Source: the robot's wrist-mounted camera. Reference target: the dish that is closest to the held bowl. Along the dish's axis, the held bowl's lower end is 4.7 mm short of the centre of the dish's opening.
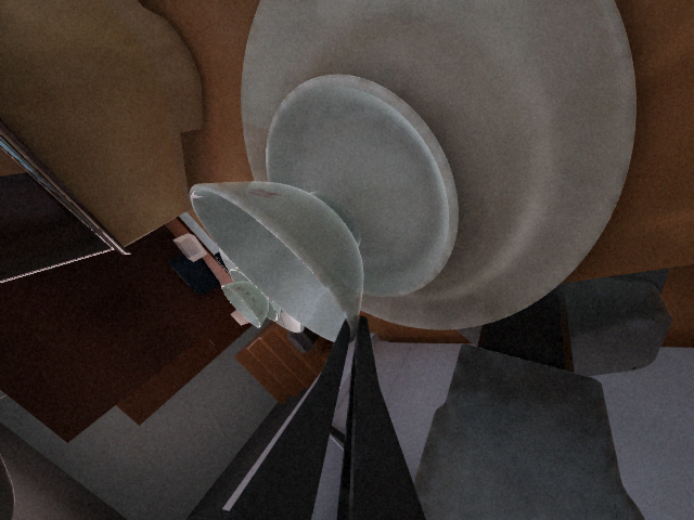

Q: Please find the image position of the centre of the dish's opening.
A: (339, 217)
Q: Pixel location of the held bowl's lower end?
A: (331, 224)
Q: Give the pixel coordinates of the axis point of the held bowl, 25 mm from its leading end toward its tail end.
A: (308, 244)
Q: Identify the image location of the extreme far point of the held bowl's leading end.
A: (317, 234)
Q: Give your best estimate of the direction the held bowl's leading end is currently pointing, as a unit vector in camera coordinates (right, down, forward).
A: [0.58, -0.65, 0.50]
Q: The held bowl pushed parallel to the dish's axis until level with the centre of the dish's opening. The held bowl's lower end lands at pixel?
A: (335, 221)
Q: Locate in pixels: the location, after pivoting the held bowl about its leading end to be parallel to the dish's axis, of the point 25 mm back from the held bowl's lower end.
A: (307, 241)
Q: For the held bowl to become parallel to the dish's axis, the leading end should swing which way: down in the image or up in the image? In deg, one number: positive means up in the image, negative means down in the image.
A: -5
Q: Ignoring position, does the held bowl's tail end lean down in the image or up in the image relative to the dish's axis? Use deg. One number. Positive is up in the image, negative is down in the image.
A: -5
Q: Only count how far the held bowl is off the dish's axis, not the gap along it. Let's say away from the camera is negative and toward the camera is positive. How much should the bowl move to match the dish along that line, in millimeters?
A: +5.9 mm
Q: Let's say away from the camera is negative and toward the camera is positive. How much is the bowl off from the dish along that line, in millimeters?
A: -5.9 mm
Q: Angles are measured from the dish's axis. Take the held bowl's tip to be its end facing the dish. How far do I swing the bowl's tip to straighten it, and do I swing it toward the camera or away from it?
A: 6°, away from the camera
